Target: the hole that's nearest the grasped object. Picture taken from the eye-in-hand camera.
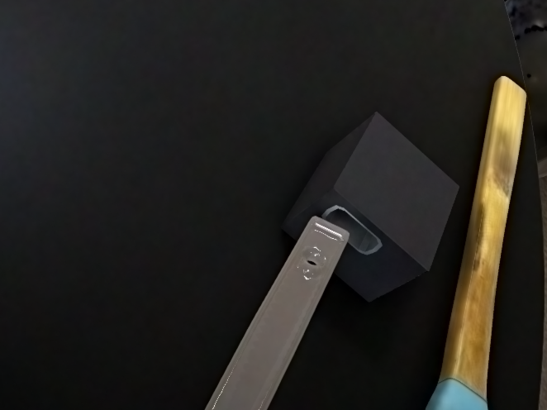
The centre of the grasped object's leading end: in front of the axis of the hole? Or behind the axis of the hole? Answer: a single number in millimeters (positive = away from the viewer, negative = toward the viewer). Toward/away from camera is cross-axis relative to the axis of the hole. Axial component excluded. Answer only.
-0.1

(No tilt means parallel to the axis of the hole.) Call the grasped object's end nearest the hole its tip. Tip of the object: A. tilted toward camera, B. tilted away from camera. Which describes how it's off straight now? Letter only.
B

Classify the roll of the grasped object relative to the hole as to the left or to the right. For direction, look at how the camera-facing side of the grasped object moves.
Left

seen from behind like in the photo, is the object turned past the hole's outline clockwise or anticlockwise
anticlockwise

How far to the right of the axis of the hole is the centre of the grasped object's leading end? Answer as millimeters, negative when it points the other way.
-7.6

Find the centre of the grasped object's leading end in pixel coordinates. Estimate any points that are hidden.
(330, 226)

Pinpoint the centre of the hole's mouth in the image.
(351, 230)

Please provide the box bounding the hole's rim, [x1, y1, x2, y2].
[325, 209, 377, 251]

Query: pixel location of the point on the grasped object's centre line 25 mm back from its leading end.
(306, 272)

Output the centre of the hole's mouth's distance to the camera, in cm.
26.1 cm

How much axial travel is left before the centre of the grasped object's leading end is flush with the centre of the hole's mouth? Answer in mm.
3.1 mm

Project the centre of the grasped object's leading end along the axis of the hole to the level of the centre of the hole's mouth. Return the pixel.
(333, 220)

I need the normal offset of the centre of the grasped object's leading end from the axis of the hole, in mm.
7.6

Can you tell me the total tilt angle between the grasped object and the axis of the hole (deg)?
7
